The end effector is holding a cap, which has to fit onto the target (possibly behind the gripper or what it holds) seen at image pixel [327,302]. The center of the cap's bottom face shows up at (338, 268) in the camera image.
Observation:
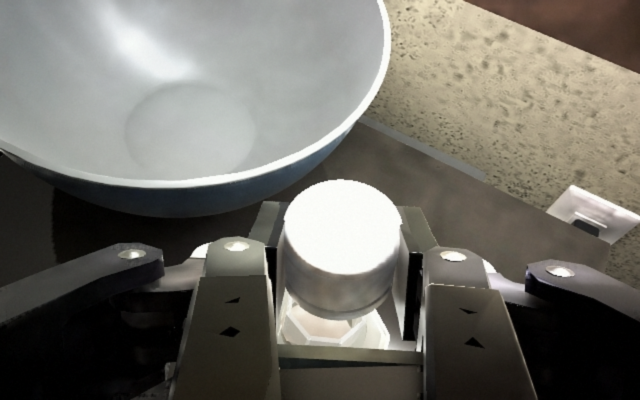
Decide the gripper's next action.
Swing the cap's upper end 7° to the right, pivoting on its lower end. Shift the cap 2.1 mm toward the viewer. Then push it straight on.
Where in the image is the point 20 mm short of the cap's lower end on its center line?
(342, 229)
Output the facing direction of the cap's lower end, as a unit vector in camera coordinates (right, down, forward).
[-0.02, 0.59, 0.81]
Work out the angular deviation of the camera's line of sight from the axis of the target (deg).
23°
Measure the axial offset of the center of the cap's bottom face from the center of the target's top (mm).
20.4 mm
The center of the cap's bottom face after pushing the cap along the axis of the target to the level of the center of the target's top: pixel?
(328, 296)
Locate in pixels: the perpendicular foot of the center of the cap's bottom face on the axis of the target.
(338, 275)
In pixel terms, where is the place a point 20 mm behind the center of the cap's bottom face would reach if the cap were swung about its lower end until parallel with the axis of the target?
(351, 233)
